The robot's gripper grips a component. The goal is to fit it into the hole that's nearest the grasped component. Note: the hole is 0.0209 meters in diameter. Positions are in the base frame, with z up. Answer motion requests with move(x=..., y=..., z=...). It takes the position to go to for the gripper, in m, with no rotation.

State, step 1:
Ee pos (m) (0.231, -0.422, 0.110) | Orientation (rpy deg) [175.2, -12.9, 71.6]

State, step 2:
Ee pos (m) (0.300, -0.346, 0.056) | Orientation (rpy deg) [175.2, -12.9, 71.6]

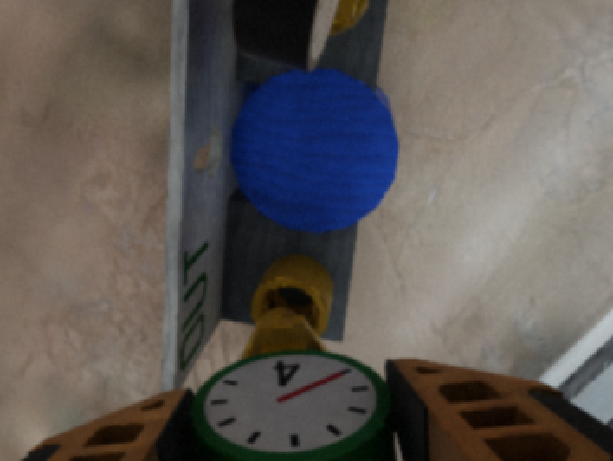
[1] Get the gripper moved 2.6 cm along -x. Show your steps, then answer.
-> Now at (0.300, -0.346, 0.056)
Move by (-0.026, 0.000, 0.000)
x: 0.300 - 0.026 = 0.274
y: -0.346 + 0.000 = -0.346
z: 0.056 + 0.000 = 0.056
Answer: move(x=0.274, y=-0.346, z=0.056)
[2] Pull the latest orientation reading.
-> [175.2, -12.9, 71.6]
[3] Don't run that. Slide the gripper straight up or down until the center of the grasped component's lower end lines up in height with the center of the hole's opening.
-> move(x=0.300, y=-0.346, z=0.048)
